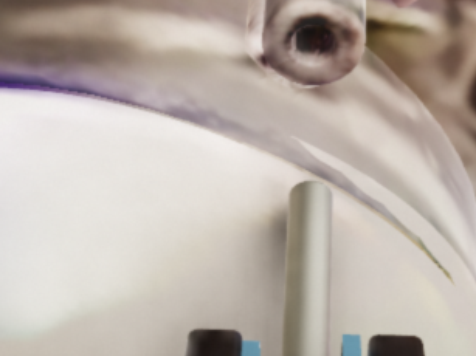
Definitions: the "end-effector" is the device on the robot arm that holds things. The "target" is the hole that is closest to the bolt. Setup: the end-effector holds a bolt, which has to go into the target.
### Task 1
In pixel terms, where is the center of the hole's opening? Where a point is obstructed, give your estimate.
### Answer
(313, 45)
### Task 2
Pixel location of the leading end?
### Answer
(311, 192)
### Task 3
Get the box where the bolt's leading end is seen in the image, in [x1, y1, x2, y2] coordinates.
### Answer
[289, 177, 332, 206]
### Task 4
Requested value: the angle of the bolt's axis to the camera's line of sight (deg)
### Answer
48
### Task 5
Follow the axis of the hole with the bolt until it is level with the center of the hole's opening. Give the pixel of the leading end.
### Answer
(318, 93)
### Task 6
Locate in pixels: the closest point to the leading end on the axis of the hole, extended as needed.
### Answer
(305, 143)
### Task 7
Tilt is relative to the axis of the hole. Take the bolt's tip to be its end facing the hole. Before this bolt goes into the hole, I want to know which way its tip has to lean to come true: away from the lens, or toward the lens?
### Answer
Away from the lens
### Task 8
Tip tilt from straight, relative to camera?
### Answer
7° toward the camera.
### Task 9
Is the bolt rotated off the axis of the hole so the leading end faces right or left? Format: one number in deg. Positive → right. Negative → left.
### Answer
-2
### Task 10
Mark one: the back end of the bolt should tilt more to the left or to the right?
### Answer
left
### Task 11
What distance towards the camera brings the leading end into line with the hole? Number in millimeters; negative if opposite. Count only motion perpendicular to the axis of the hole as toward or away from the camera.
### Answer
8
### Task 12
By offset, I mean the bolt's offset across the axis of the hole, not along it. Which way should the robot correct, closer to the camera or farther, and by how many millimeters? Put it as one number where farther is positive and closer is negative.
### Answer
-8 mm
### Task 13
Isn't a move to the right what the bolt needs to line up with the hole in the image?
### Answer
No
